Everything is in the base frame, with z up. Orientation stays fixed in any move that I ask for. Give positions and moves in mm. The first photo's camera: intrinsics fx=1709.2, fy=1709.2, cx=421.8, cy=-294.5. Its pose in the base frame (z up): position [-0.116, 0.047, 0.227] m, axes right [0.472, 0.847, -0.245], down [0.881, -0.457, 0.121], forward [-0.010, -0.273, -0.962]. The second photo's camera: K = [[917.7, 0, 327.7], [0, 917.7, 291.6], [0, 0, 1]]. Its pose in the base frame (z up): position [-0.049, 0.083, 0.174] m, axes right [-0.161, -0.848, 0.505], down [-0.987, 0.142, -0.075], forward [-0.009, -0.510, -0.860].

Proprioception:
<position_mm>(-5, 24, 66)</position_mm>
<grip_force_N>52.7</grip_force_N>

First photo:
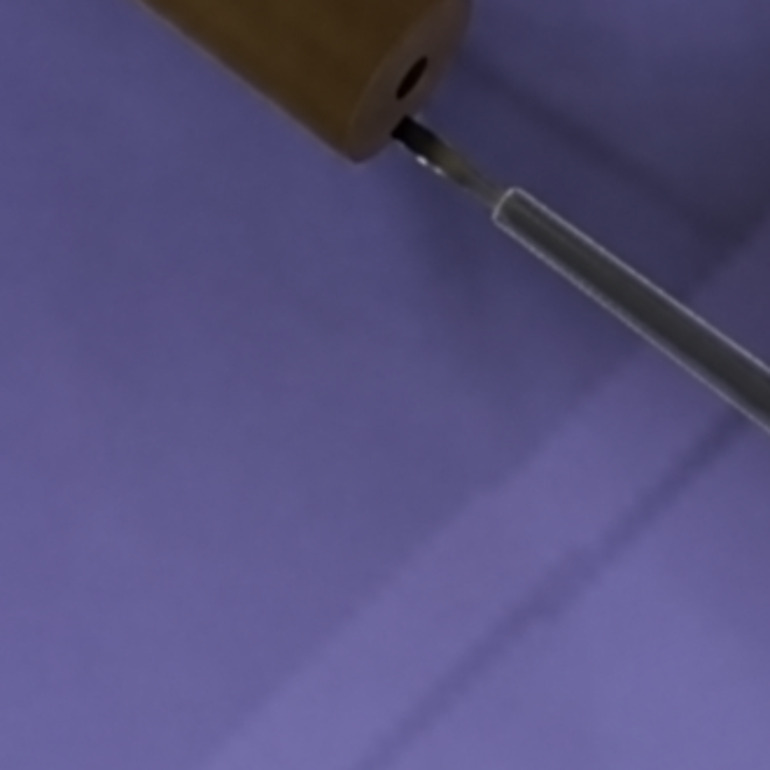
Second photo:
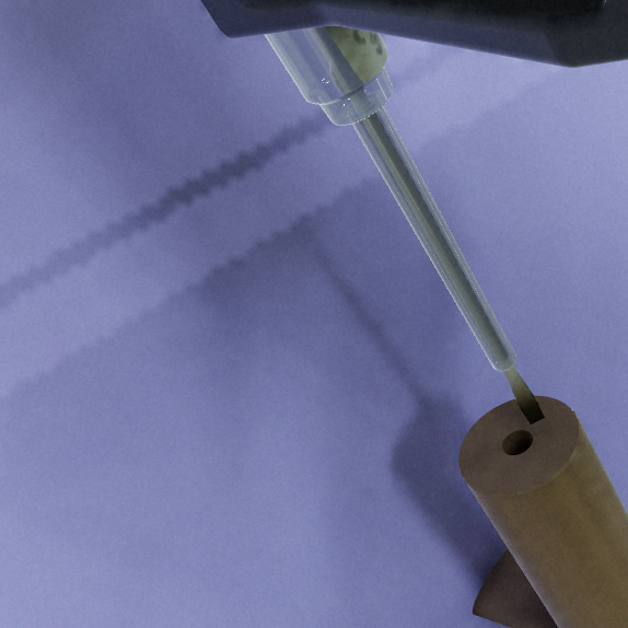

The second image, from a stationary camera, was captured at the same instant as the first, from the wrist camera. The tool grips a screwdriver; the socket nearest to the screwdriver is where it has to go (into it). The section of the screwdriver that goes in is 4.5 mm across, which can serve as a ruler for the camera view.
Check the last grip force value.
52.7 N
